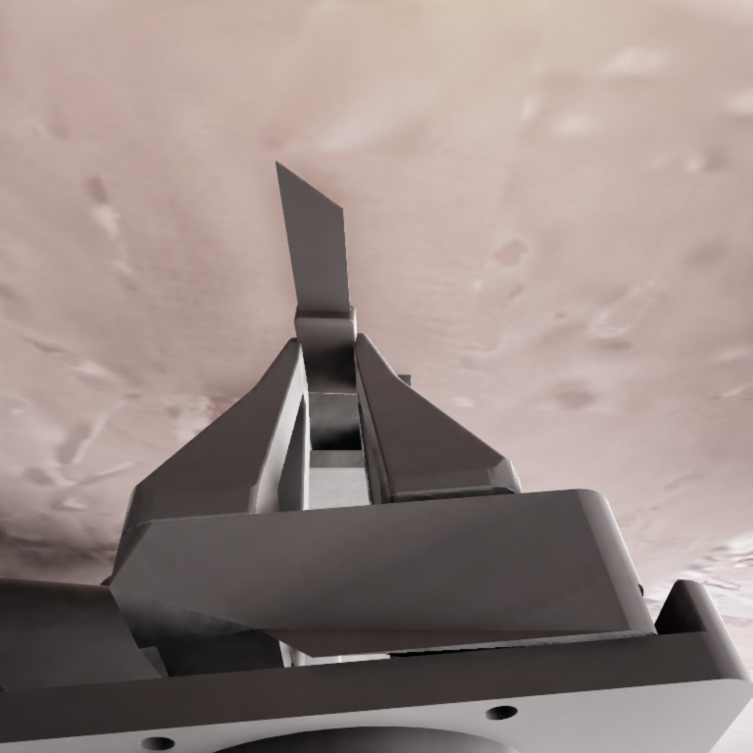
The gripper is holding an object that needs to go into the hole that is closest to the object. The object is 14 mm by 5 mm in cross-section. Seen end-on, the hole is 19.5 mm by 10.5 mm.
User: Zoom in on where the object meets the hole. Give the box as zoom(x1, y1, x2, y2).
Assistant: zoom(220, 170, 510, 460)
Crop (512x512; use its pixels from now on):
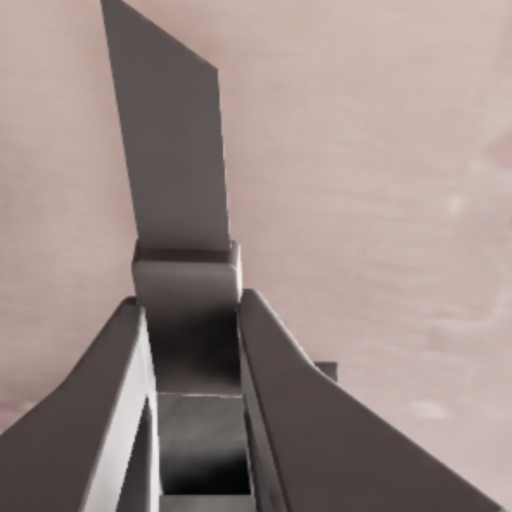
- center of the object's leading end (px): (200, 384)
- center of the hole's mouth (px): (211, 467)
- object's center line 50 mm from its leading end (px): (171, 134)
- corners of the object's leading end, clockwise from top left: (156, 369), (247, 372), (245, 399), (152, 396)
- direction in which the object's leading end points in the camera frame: [0.02, 0.60, 0.80]
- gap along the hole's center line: 18 mm
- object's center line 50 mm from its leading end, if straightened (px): (171, 135)
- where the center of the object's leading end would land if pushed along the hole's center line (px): (207, 450)

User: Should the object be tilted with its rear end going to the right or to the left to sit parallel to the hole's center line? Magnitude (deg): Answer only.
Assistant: 0.0°

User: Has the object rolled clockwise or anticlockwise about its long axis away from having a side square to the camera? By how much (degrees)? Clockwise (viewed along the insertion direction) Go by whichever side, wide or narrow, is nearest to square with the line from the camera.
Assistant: clockwise, 10.6°

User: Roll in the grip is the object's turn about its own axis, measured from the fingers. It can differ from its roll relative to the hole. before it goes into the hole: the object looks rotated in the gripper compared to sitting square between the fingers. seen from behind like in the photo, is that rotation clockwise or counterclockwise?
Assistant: clockwise

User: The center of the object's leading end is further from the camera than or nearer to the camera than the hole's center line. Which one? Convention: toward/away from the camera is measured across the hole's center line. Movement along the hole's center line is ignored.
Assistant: further

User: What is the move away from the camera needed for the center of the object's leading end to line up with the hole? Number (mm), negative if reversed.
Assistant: -3

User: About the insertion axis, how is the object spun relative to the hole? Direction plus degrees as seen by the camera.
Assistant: CW 2.5°

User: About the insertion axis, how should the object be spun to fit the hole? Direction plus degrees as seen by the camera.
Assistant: CCW 2.5°
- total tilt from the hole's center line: 0.1°
